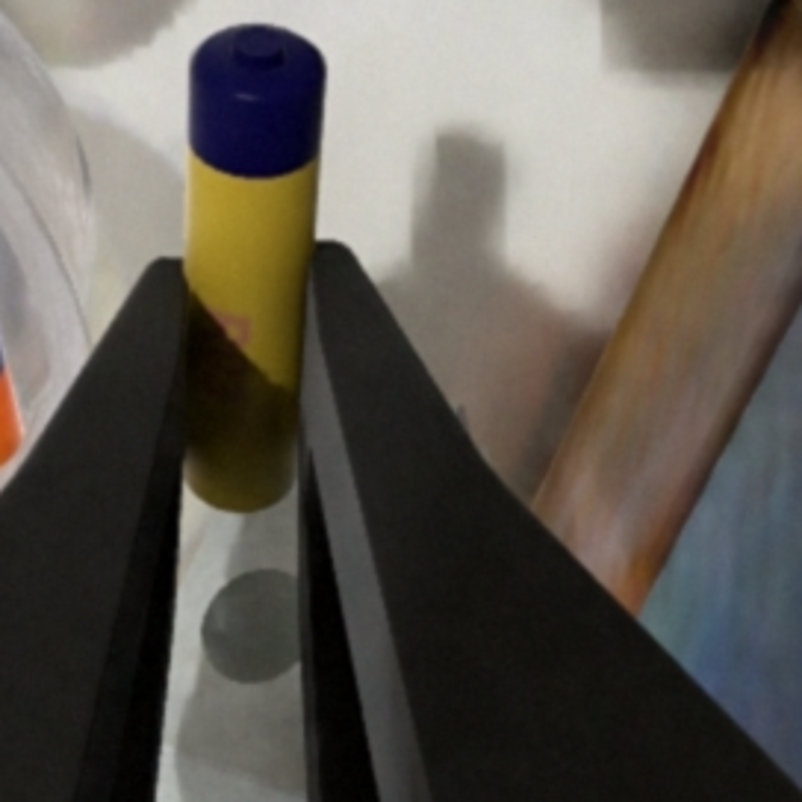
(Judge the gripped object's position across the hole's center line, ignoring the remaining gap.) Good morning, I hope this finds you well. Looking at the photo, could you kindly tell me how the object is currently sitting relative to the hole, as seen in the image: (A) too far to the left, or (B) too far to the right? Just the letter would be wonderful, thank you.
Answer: B

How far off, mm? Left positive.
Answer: -2.9 mm

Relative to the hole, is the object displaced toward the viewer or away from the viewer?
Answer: Toward the viewer

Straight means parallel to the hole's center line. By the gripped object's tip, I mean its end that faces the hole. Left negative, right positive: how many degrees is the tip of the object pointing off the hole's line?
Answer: -15°

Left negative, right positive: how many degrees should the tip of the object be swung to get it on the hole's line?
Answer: 15°

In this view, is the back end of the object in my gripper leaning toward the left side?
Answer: No
